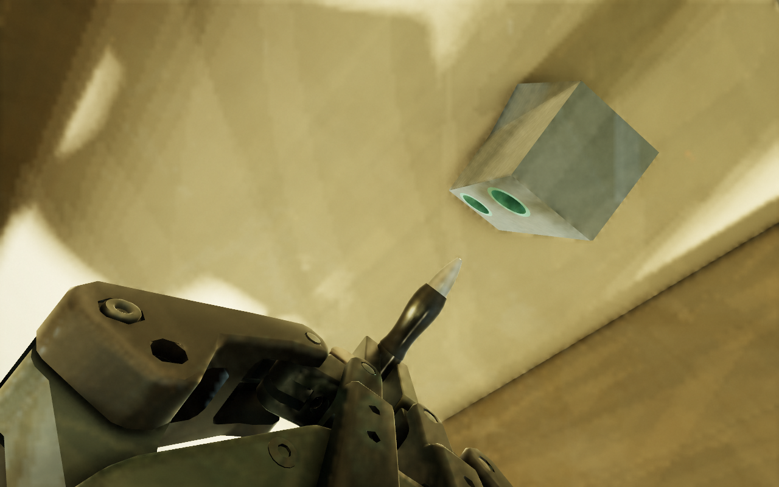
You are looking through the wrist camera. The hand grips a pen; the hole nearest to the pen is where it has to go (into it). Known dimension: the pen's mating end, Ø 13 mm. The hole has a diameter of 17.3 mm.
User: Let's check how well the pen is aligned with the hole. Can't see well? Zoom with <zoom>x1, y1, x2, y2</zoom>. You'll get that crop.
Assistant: <zoom>360, 110, 570, 320</zoom>
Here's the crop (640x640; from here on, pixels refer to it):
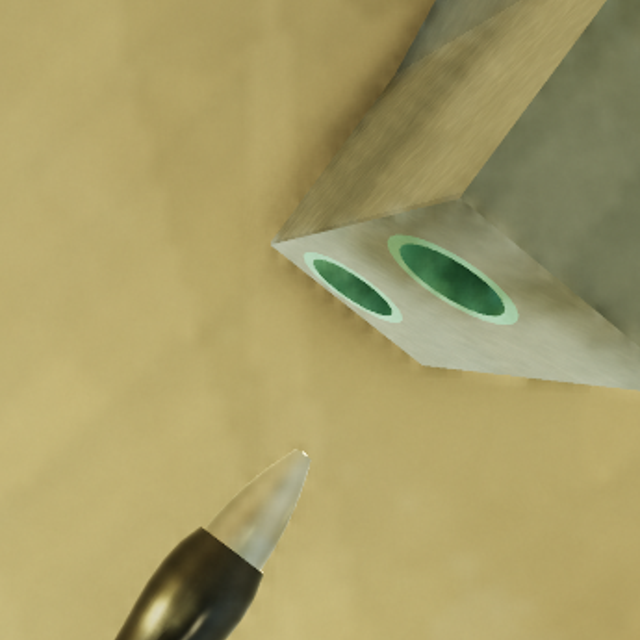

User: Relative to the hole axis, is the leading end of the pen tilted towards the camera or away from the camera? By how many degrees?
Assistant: away, 3°

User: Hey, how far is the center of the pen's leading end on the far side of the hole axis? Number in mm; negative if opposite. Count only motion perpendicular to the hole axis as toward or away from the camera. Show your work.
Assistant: Leading end at (304, 453), hole at (450, 280)
Gap along the axis ≈ 33.1 mm
Pushed straight in, it lands at (447, 262)
Its miss has a component of 13.5 px towards the camera
Scale that way ≈ 2.19 px/mm
Offset = 13.5 / 2.19 = 6.2 mm
Answer: -6.2
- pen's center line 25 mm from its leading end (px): (196, 596)
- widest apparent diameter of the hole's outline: 123 px
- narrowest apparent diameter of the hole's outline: 36 px
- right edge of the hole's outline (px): (503, 314)
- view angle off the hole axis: 73°
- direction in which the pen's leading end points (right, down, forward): [0.61, -0.80, 0.04]
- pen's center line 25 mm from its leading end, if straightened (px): (197, 596)
